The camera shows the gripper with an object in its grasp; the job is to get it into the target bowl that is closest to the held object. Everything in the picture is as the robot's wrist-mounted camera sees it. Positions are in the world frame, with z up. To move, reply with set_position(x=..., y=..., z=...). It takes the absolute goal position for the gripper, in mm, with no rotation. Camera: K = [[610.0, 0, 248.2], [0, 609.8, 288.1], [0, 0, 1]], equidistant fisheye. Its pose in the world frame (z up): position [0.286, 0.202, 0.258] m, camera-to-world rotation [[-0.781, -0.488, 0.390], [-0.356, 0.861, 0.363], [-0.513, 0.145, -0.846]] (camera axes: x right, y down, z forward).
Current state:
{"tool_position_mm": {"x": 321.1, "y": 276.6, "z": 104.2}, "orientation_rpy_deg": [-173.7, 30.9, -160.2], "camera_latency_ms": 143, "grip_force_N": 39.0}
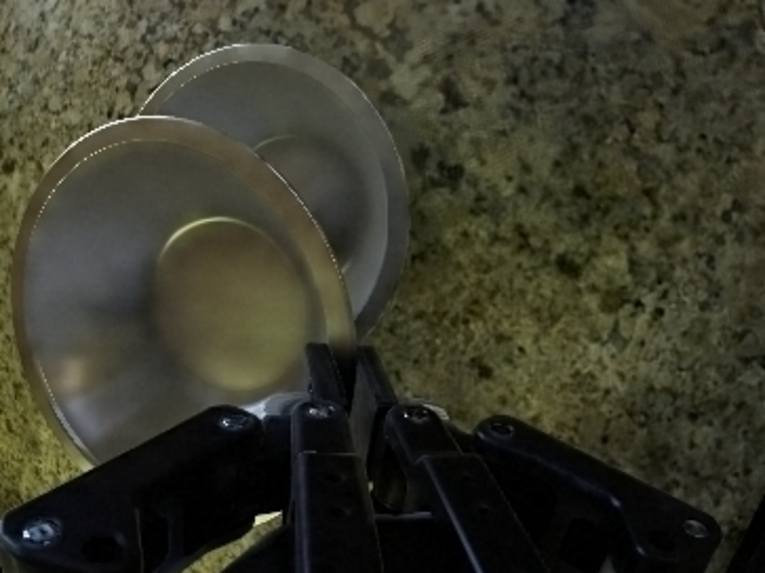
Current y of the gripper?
276.6
